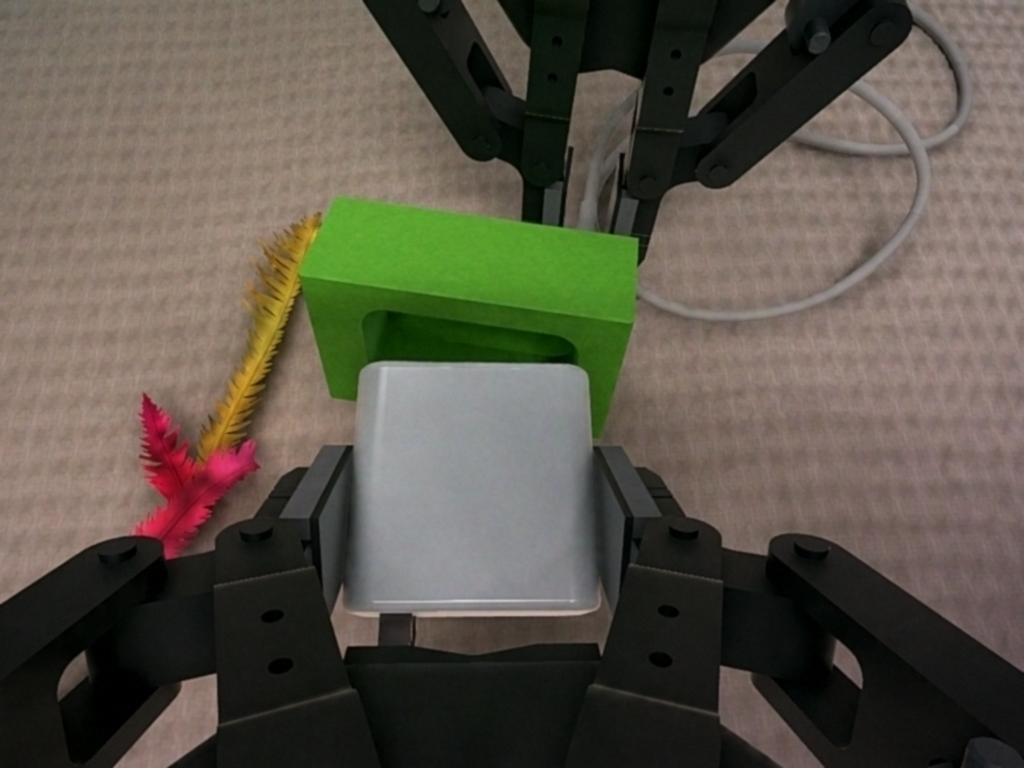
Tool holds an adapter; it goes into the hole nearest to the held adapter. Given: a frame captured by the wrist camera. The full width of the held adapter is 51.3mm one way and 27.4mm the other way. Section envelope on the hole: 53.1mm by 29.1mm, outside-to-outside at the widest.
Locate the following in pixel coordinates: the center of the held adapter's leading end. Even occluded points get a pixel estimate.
(474, 382)

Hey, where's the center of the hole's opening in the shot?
(469, 362)

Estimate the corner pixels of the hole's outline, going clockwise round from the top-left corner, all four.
(358, 306), (582, 338), (567, 412), (371, 382)

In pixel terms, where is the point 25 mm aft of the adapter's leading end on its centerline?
(473, 487)

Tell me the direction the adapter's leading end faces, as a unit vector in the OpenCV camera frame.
[-0.01, -0.93, 0.36]

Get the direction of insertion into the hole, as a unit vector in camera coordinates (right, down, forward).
[0.15, -0.78, 0.61]

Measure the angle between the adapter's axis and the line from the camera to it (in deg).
69

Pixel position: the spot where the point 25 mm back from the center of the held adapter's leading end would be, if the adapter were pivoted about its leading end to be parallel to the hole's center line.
(453, 473)

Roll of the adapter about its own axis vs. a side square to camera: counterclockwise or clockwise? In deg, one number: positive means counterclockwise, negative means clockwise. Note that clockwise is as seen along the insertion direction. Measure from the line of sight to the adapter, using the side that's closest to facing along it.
0

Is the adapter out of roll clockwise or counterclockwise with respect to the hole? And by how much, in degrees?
2° clockwise

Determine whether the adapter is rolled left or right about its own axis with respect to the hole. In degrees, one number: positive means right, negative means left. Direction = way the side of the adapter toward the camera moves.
2

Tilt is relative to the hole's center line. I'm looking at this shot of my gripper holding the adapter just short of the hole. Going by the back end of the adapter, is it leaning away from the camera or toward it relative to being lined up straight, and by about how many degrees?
Away from the camera, 15°

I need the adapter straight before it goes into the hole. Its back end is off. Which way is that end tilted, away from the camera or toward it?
Away from the camera.

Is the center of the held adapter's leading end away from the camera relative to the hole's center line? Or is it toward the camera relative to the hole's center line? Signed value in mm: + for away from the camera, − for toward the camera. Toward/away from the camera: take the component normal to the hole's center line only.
-5.1

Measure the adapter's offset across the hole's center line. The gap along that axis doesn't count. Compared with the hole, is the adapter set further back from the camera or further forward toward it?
Further forward
